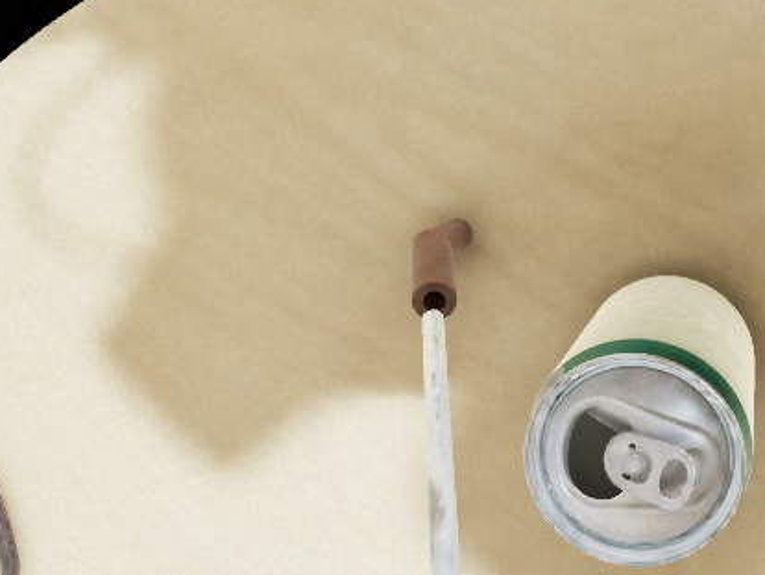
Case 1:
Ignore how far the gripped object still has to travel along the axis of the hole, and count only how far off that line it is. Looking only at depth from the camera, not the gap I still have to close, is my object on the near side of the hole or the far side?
It's on the near side.
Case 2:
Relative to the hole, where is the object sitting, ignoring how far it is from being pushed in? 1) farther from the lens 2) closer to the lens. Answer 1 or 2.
2
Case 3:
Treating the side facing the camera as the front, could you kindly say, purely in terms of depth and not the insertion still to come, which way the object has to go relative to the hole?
Toward the back
